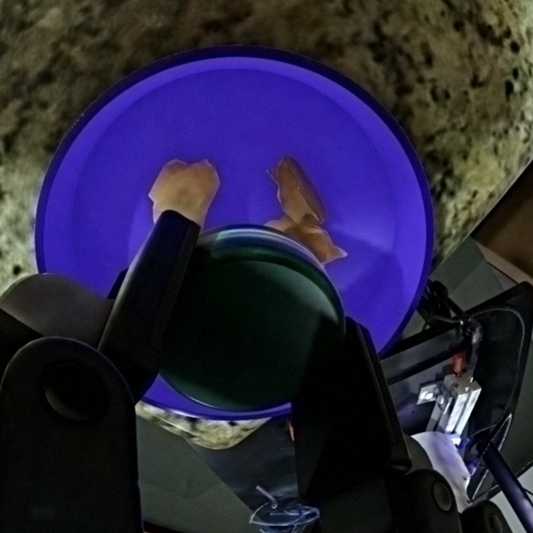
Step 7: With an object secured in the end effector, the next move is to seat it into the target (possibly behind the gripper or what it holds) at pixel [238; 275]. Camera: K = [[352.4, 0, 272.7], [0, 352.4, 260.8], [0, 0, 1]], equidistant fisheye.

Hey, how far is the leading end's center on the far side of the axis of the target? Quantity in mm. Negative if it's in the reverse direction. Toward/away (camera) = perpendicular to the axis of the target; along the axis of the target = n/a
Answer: 0.1
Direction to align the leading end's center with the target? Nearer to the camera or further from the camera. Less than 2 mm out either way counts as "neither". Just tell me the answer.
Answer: neither
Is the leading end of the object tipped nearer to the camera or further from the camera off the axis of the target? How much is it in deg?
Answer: 1 degree further
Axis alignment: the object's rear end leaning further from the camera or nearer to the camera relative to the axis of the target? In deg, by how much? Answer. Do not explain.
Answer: 1 degree nearer
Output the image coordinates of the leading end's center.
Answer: (242, 308)
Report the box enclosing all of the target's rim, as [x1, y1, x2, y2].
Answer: [43, 56, 425, 415]
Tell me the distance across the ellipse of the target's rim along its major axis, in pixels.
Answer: 383
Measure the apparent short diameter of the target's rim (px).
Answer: 357
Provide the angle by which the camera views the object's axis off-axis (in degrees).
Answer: 31
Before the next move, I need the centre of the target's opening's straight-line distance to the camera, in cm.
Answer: 9.3 cm
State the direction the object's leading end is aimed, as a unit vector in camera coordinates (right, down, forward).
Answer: [-0.13, -0.40, 0.91]
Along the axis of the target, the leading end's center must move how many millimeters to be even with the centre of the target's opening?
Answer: 16.2 mm
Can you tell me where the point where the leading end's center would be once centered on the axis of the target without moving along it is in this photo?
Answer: (242, 308)
